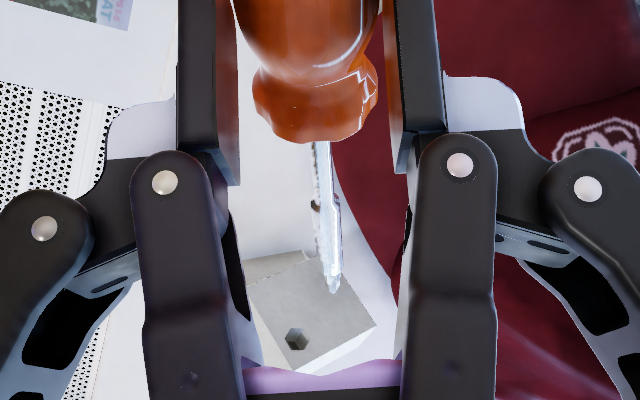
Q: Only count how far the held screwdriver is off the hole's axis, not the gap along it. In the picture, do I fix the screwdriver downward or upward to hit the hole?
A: Fix it downward in the picture.
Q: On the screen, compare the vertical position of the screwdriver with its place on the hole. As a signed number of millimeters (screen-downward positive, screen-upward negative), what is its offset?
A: -13.2 mm
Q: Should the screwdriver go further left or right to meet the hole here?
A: left
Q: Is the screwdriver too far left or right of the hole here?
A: right
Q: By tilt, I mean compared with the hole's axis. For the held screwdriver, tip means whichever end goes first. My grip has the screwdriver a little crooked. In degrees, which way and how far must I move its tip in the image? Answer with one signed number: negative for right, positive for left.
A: 20°
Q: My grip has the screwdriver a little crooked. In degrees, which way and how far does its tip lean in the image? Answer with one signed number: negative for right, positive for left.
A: -20°
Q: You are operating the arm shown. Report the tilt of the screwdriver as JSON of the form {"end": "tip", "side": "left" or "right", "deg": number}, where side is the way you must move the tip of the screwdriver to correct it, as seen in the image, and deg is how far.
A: {"end": "tip", "side": "left", "deg": 20}
